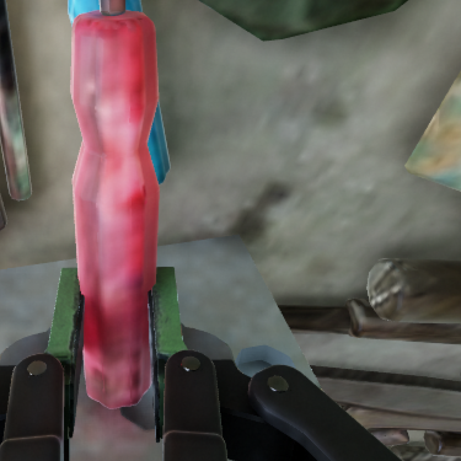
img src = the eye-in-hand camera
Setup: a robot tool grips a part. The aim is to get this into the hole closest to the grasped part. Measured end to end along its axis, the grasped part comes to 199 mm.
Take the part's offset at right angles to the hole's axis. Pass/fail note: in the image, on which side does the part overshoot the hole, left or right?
Left

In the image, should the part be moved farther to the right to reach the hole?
Yes

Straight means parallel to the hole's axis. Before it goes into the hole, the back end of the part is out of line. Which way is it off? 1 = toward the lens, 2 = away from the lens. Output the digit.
2

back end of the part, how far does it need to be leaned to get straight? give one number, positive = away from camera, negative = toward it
-8°

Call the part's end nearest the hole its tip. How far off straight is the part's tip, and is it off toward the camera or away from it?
8°, toward the camera
